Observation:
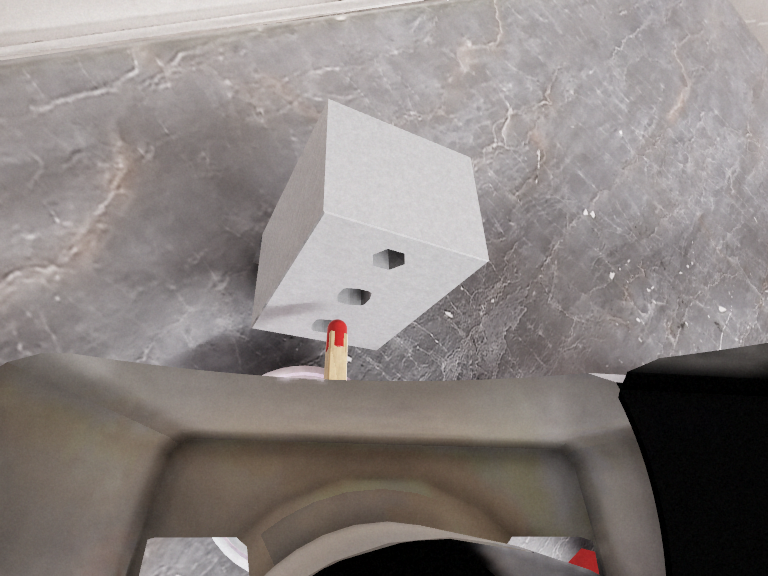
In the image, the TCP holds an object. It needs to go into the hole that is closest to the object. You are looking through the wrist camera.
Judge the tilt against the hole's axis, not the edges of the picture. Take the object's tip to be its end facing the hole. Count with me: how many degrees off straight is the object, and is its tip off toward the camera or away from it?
14.1 degrees, away from the camera.
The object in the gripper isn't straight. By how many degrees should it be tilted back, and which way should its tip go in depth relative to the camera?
14.1°, tip toward the camera
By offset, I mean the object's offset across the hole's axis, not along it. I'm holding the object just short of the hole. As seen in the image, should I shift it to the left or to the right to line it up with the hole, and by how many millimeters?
To the right, 5.9 mm
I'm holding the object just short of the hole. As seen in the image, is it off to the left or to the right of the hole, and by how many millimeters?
To the left, 5.9 mm
